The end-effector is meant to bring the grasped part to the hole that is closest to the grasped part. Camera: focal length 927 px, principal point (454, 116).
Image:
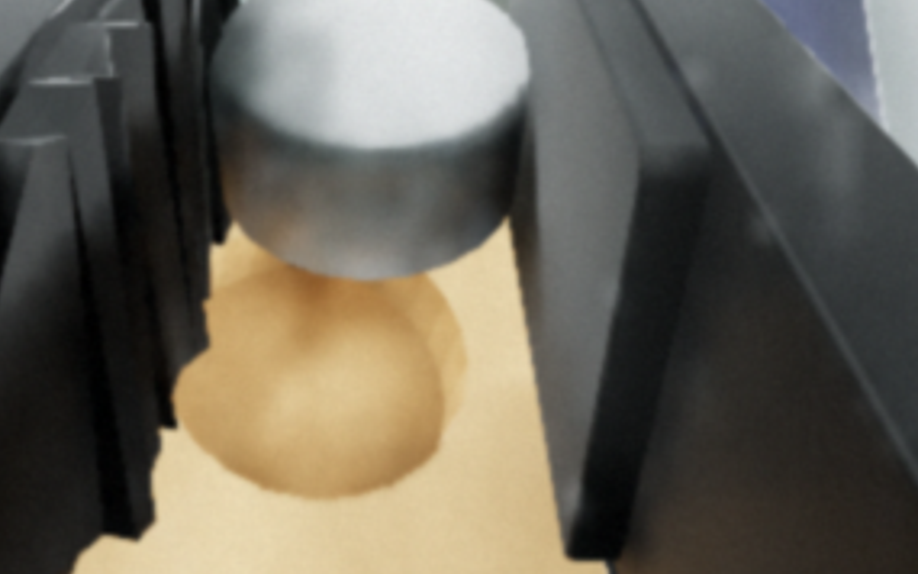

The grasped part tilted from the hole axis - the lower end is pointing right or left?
Right
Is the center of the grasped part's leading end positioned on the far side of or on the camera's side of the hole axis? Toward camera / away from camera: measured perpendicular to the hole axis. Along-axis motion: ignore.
Far side
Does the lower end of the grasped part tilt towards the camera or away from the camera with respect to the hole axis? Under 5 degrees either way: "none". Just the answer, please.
none
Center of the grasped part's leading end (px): (370, 177)
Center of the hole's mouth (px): (321, 346)
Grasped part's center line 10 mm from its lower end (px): (372, 83)
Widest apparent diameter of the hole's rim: 310 px
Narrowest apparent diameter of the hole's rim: 273 px
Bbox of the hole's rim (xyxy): [160, 223, 468, 499]
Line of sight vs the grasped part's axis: 48 degrees
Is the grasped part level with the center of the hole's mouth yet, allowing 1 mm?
No
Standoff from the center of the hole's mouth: 2.04 cm
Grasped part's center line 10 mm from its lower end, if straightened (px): (398, 95)
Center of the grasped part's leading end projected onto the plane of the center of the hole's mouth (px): (325, 308)
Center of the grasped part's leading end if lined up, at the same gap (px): (367, 216)
